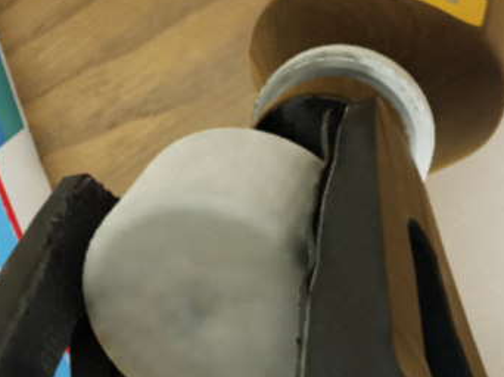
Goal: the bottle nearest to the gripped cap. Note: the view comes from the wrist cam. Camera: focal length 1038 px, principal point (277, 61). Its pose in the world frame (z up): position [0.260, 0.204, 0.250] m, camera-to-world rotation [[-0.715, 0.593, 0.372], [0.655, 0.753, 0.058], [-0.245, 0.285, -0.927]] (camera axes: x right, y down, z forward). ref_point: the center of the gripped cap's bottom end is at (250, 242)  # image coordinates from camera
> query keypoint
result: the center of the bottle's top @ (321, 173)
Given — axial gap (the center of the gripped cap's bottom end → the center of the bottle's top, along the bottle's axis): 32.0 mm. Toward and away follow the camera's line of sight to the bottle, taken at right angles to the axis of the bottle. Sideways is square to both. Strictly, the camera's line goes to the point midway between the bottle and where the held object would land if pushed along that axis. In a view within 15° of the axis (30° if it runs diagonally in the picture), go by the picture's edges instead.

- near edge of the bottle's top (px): (360, 105)
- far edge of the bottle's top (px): (284, 238)
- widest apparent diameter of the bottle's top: 169 px
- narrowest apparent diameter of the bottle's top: 151 px
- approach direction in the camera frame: [0.25, -0.29, 0.93]
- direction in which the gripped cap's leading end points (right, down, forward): [0.28, -0.36, 0.89]
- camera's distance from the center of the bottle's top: 15.5 cm
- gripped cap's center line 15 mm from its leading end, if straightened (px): (211, 305)
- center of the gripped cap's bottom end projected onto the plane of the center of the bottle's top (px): (308, 146)

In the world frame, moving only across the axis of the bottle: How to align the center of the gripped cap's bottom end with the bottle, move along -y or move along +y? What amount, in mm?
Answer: +y, 4.5 mm

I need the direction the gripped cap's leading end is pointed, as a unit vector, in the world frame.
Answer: [-0.09, -0.03, -1.00]

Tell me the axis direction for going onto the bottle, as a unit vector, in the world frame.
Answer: [0.00, 0.00, -1.00]

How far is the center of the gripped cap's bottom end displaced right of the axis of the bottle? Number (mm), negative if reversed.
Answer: -3.7

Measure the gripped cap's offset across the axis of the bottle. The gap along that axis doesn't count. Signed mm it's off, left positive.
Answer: 3.7 mm

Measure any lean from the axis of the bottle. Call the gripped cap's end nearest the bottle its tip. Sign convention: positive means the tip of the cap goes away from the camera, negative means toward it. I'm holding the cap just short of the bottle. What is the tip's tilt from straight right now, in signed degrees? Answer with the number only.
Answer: -5.3

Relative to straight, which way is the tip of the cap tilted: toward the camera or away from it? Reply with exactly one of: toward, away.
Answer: toward

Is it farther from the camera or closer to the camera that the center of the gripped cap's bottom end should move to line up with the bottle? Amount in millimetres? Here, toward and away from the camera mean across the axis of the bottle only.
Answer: farther, 2.9 mm

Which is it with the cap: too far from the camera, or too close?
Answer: Too close to the camera, 2.9 mm.
